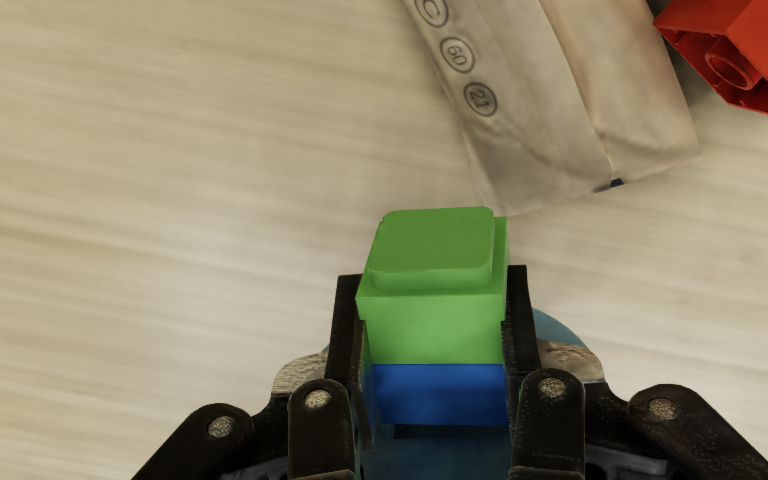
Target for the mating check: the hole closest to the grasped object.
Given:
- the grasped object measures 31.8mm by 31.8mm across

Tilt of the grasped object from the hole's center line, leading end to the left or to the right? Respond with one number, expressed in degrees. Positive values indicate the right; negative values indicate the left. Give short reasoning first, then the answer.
Leading end at [452, 379]
30 mm back along its center line: [439, 283]
If it were straight, that would be at [441, 286]
The difference has a component of 1.7 px to the left
At about 4.28 px/mm, that's 1.7 / 4.28 = 0.4 mm
Its rear end leans asin(0.4 / 30) = 1° that way, so its leading end points to the right
Answer: 1
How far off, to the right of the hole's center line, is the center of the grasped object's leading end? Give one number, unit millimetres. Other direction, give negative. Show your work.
Leading end at [452, 379], hole at [447, 388]
Gap along the axis ≈ 4.9 mm
Pushed straight in, it lands at [453, 392]
Its miss has a component of 6.2 px to the right
Scale that way ≈ 3.85 px/mm
Offset = 6.2 / 3.85 = 1.6 mm
Answer: 1.6
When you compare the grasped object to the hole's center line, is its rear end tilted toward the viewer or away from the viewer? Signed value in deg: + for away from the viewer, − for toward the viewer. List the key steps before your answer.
Leading end at [452, 379]
30 mm back along its center line: [439, 283]
If it were straight, that would be at [441, 286]
The difference has a component of 3.3 px away from the viewer
At about 2.63 px/mm, that's 3.3 / 2.63 = 1.3 mm
Its rear end leans asin(1.3 / 30) = 2° that way, so its leading end points toward the viewer
Answer: 2
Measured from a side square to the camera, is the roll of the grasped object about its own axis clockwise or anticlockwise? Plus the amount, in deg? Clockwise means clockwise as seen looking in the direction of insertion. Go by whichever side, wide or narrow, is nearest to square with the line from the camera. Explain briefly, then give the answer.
Across its leading end, its midline runs from [391, 379] to [515, 379]
Square to the camera, that would run from [390, 386] to [514, 371]
So it's rolled about 10° clockwise
Answer: 10 degrees clockwise
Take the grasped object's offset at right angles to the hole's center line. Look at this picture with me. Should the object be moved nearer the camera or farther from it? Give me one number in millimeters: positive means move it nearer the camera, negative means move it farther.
-1.6 mm
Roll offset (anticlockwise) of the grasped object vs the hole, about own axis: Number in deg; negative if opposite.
-4
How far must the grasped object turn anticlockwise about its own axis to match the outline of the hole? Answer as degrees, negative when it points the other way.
4
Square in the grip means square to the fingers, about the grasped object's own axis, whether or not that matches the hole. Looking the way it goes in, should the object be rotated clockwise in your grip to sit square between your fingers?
No
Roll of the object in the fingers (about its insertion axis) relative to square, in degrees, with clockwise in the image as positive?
6°
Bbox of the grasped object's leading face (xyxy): [381, 338, 516, 426]
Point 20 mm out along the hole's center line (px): [439, 331]
